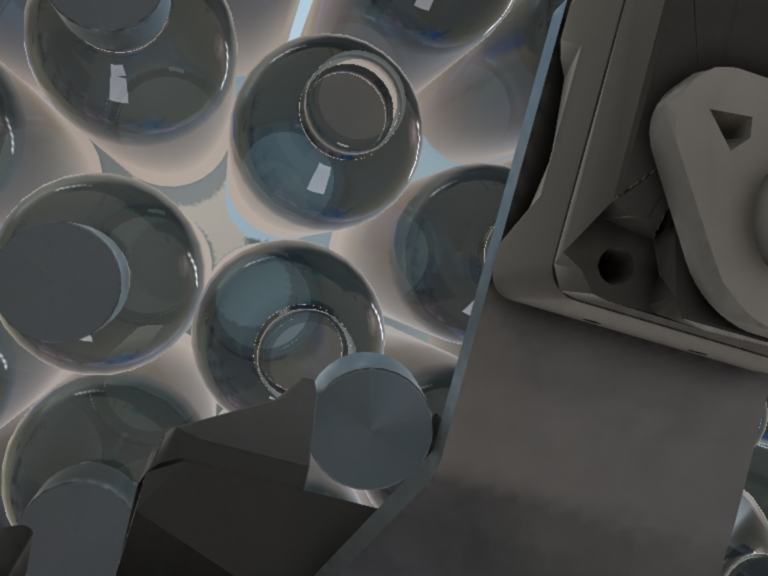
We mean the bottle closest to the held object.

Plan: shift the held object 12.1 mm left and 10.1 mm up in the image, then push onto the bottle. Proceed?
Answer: No. Tilt the held object's rear end 6° right and 5° up in the image, pivoting on its leading end. Then make that move, and guide it straight on.
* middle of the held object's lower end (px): [365, 408]
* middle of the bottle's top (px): [309, 361]
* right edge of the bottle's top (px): [357, 360]
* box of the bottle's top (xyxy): [260, 313, 357, 409]
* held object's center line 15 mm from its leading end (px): [370, 427]
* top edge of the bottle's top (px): [309, 312]
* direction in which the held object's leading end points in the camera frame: [-0.10, -0.13, 0.99]
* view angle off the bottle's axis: 10°

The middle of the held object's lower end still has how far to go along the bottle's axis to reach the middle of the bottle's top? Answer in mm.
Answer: Can't tell exactly from nearly end-on: roughly 0 to 18 mm. A look from the side would settle it.
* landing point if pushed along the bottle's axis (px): [357, 399]
